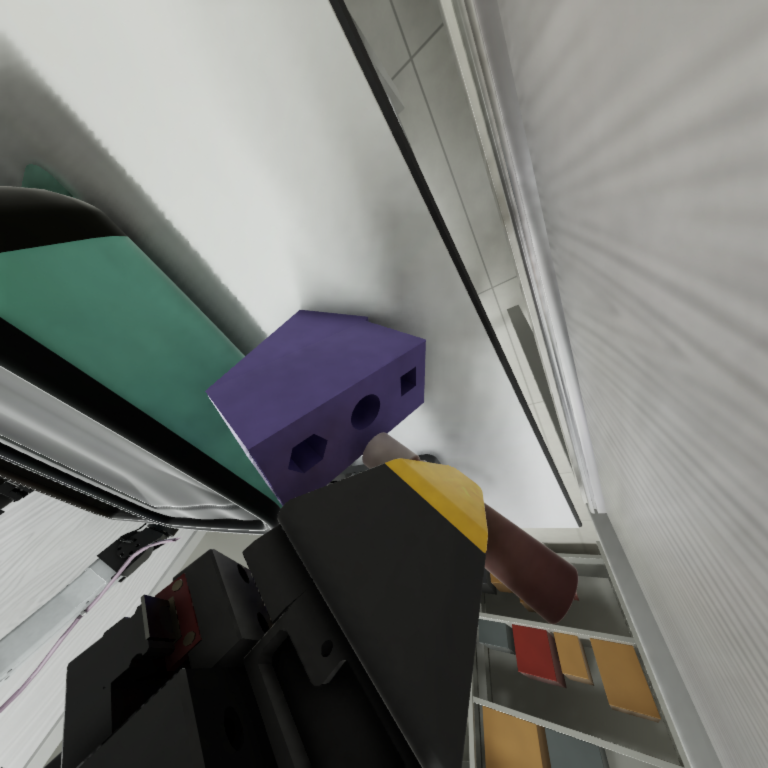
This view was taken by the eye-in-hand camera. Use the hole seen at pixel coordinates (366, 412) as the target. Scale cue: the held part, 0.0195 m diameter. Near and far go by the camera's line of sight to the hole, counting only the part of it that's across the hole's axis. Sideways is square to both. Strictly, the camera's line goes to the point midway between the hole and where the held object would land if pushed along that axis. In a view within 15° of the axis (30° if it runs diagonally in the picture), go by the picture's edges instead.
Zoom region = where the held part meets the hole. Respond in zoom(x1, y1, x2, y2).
zoom(300, 380, 420, 500)
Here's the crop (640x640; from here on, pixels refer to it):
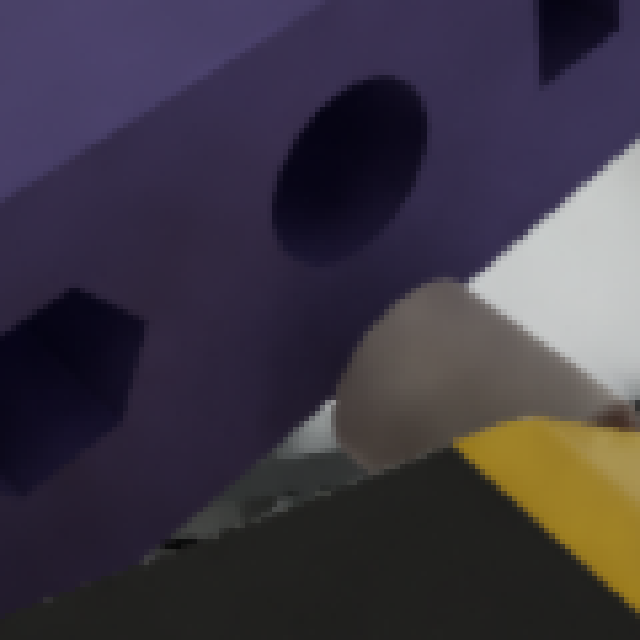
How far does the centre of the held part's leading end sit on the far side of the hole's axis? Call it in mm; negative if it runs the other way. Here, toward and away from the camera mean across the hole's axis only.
12.0
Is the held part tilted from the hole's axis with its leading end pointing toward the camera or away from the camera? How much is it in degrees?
4 degrees toward
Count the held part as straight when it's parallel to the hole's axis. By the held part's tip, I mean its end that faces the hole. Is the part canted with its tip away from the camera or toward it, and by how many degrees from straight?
Tip toward the camera, 4°
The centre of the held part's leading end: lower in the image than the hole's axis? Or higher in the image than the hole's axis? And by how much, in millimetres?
12.5 mm lower
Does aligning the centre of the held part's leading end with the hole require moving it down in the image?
No
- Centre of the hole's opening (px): (353, 172)
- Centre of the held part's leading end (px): (398, 361)
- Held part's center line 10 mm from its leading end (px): (474, 420)
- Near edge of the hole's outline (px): (301, 130)
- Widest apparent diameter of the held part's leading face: 202 px
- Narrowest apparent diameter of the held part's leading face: 87 px
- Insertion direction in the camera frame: [-0.72, -0.36, 0.59]
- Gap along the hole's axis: 9.0 mm
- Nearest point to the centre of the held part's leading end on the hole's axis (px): (418, 213)
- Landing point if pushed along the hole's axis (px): (338, 316)
